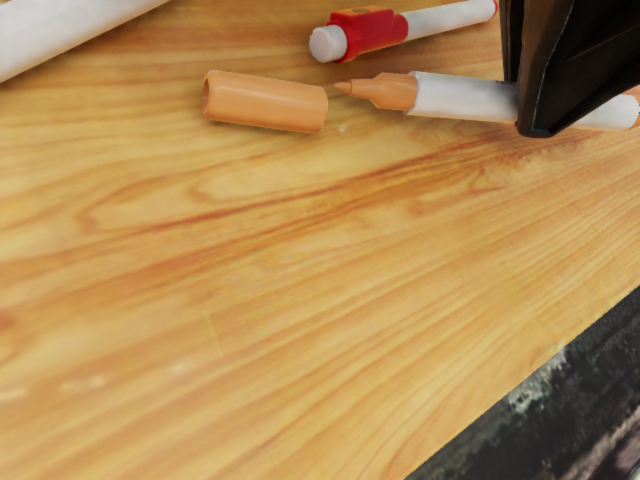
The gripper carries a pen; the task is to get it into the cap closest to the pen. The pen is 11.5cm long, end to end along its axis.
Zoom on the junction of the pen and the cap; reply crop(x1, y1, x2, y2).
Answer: crop(290, 0, 440, 150)
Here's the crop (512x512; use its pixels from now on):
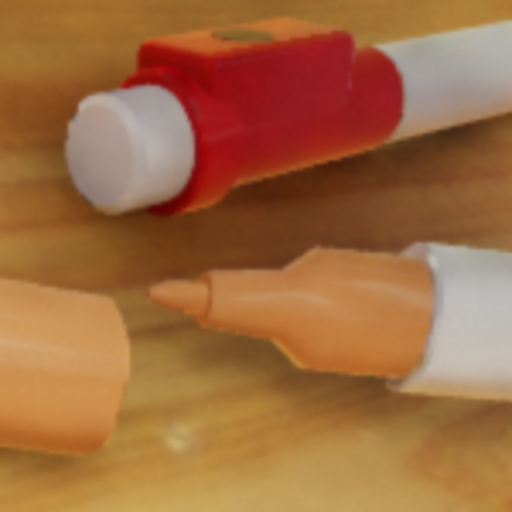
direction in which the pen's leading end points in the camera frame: [-0.95, 0.01, -0.30]
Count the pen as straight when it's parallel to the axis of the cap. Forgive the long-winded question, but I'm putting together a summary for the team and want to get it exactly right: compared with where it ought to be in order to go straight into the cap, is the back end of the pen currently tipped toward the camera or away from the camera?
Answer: Toward
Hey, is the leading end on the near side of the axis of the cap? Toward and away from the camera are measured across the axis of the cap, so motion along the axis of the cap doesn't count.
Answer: no
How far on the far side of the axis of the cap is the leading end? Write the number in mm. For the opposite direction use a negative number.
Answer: 4.4
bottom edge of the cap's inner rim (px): x=87, y=446
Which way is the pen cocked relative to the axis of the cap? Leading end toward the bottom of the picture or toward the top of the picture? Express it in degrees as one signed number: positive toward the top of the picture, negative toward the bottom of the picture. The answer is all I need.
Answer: -4
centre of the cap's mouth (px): x=97, y=378
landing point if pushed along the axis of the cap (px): x=88, y=282
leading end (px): x=147, y=293
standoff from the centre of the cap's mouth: 5.5 mm
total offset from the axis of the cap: 8.5 mm
